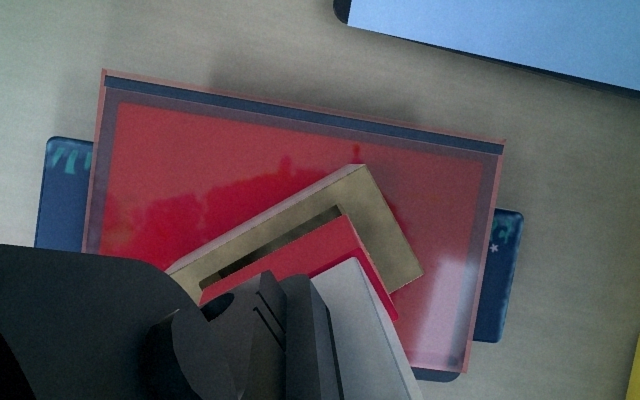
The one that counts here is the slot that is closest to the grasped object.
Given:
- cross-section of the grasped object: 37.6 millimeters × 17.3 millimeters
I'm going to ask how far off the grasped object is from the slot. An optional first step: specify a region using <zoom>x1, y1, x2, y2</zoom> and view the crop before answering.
<zoom>70, 70, 400, 400</zoom>
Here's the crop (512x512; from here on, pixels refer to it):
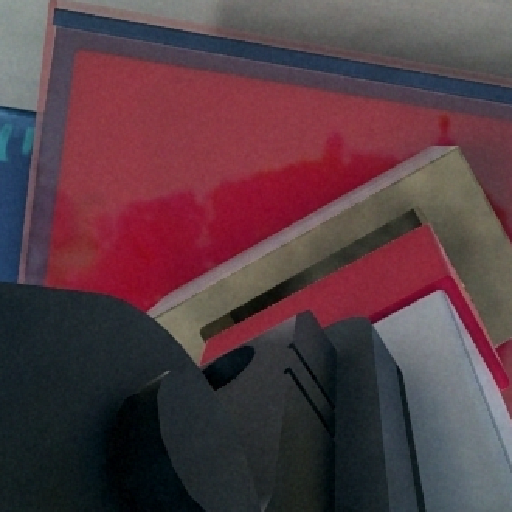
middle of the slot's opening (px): [339, 319]
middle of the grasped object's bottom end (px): [343, 327]
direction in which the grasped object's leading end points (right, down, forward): [-0.08, -0.28, 0.96]
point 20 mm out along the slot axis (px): [339, 356]
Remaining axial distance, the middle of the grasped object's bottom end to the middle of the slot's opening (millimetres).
Unclear from nearly end-on: about 0 to 8 mm. A look from the side would help.
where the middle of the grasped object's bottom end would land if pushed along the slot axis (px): [343, 320]
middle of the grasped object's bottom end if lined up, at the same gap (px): [339, 326]
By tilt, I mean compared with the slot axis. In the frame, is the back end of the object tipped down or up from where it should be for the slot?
down
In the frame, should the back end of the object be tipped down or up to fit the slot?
up
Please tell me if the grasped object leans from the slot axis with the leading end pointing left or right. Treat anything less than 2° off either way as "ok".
ok
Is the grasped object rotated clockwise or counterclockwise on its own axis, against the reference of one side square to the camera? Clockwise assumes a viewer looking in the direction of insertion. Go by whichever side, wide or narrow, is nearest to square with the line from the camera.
counterclockwise
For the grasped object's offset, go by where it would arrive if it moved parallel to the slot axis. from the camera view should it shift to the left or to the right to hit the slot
to the left
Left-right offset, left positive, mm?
-0.7 mm
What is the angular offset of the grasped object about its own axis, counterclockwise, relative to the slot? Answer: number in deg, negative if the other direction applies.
0
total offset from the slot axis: 0.7 mm
